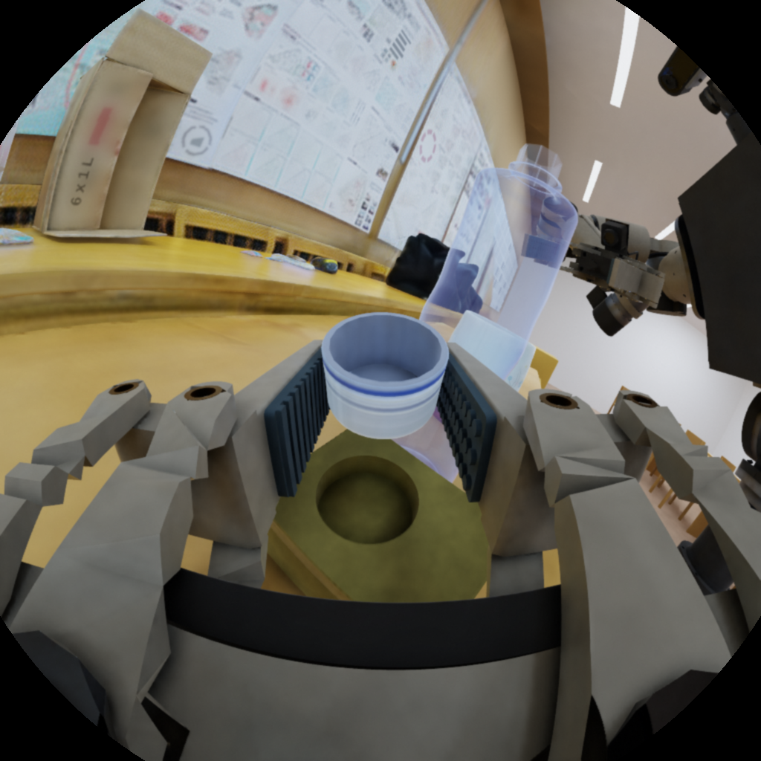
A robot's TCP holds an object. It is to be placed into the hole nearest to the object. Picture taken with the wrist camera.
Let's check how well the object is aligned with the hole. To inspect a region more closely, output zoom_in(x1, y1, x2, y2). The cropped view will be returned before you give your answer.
zoom_in(210, 330, 560, 680)
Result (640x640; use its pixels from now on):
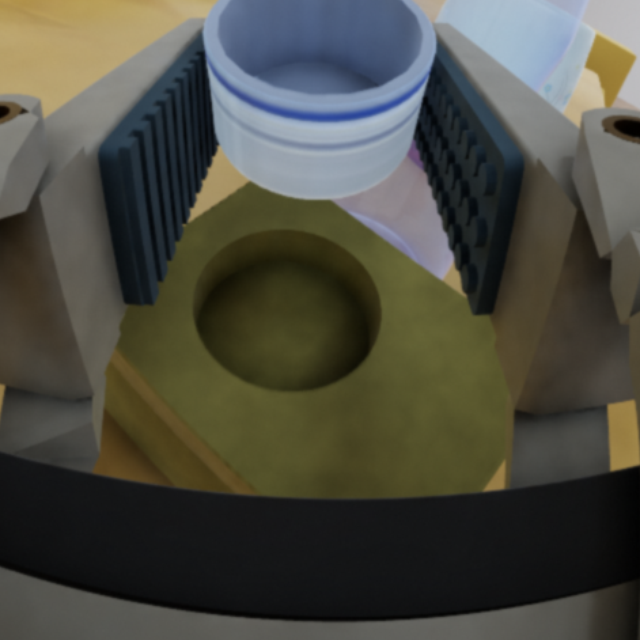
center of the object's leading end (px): (313, 125)
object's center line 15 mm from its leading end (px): (318, 56)
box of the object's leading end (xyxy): [216, 63, 410, 203]
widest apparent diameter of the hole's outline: 189 px
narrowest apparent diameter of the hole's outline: 161 px
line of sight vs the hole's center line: 30°
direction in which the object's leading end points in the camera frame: [-0.04, 0.74, 0.68]
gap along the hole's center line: 34.2 mm
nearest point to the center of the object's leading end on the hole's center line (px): (306, 191)
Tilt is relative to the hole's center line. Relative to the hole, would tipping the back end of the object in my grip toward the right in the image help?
Yes
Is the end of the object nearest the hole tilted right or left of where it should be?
right
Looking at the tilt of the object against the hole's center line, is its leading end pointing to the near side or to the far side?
far side
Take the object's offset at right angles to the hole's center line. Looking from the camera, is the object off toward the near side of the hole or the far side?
Far side
